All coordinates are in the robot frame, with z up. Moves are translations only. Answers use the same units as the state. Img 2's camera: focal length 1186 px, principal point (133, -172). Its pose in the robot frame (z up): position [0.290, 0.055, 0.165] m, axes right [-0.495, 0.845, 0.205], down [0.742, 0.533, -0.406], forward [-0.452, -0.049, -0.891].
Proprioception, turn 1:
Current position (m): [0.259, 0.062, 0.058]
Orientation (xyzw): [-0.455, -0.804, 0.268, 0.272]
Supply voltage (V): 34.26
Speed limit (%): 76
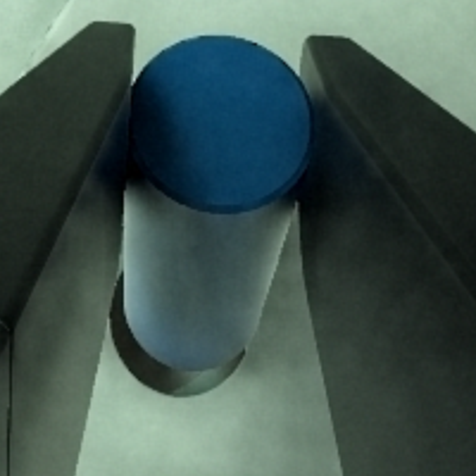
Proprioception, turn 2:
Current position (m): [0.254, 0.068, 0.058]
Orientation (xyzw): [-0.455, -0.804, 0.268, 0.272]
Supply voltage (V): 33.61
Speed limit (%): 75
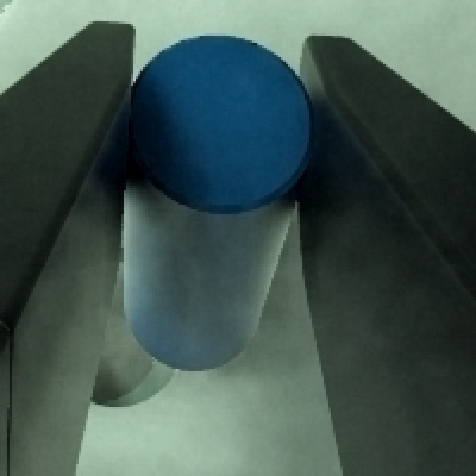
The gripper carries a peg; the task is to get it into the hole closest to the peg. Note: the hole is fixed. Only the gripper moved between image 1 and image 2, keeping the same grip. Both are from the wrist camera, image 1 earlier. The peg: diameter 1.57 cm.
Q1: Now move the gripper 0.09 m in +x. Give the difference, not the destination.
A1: [0.090, 0.000, 0.000]
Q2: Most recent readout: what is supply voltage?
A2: 33.61 V
